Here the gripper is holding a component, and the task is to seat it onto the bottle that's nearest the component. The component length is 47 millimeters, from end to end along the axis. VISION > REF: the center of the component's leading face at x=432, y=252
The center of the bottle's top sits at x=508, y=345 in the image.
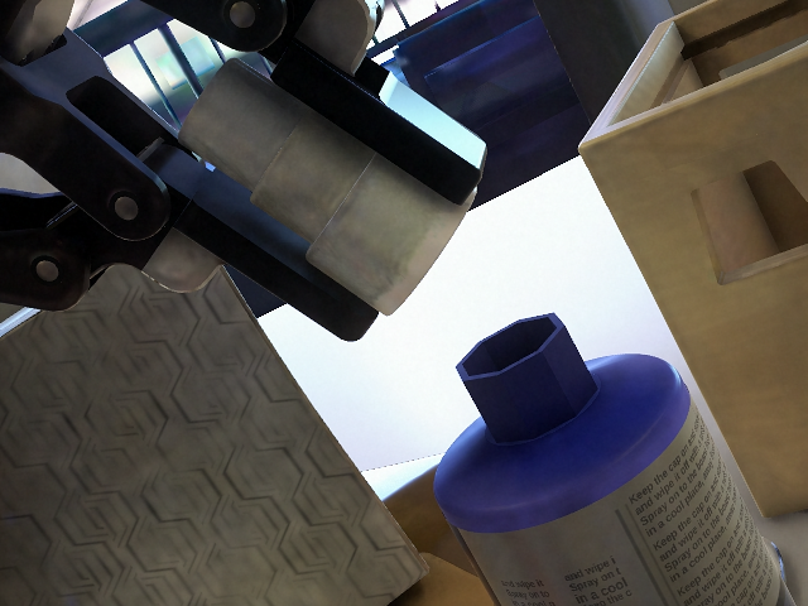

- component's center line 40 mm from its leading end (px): x=239, y=118
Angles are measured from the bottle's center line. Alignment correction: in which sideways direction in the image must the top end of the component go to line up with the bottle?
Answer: Right
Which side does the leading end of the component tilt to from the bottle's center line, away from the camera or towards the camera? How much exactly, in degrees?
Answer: towards, 8°
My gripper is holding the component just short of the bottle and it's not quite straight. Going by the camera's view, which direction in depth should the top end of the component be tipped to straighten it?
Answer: Toward the camera
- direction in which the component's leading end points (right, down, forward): [0.82, 0.56, 0.10]
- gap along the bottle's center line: 23 mm
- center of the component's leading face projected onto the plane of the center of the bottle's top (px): x=493, y=364
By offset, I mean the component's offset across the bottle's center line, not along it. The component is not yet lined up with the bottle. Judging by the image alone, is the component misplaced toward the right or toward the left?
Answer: Toward the left
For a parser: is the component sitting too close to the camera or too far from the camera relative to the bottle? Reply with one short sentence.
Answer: It is too close to the camera.
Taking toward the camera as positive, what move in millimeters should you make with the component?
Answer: -5 mm
